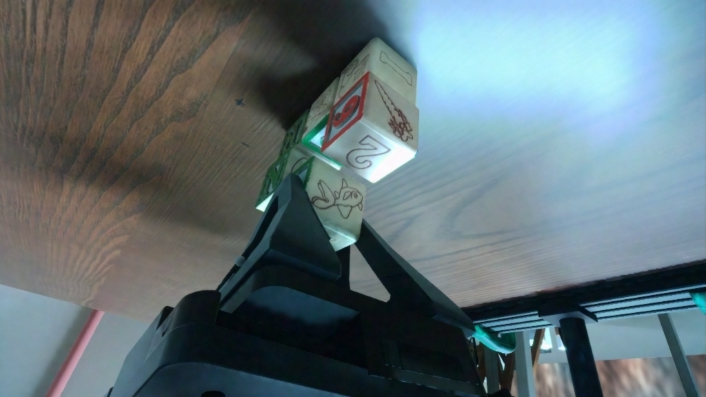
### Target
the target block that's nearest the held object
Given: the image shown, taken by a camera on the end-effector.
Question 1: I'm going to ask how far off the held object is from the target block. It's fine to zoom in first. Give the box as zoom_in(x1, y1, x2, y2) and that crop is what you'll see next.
zoom_in(250, 30, 460, 240)
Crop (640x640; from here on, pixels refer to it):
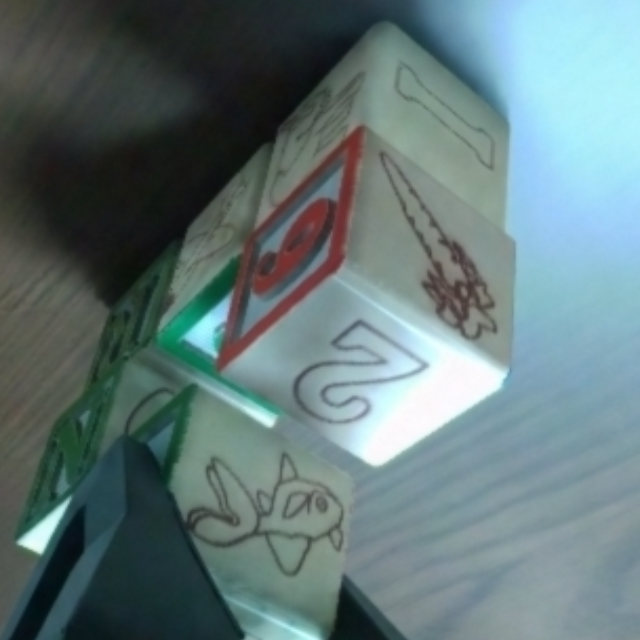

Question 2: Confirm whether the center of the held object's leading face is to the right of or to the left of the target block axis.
left

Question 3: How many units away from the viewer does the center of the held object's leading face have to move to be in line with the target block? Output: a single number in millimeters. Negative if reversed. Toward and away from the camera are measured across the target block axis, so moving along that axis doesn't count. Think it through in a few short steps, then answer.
Leading end at (224,467), target block at (264,343)
Gap along the axis ≈ 31.0 mm
Pushed straight on, it lands at (256,326)
Its miss has a component of 15.2 px toward the viewer
Scale that way ≈ 3.93 px/mm
Offset = 15.2 / 3.93 = 3.9 mm
Answer: +3.9

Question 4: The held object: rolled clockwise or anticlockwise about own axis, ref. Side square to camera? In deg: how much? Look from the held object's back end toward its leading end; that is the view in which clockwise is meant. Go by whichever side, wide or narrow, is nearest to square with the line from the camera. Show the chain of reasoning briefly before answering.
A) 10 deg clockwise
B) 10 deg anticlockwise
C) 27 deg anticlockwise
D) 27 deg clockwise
Across its leading end, its midline runs from (143,421) to (299,509)
Square to the camera, that would run from (130,444) to (317,488)
So it's rolled about 27° clockwise
Answer: D

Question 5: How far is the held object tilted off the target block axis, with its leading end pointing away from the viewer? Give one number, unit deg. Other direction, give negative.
0

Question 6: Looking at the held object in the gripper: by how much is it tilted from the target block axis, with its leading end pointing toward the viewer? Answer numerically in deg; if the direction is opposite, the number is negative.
0
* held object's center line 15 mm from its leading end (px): (206,546)
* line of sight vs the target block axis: 47 deg
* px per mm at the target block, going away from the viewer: 3.9
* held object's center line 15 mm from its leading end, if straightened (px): (207,546)
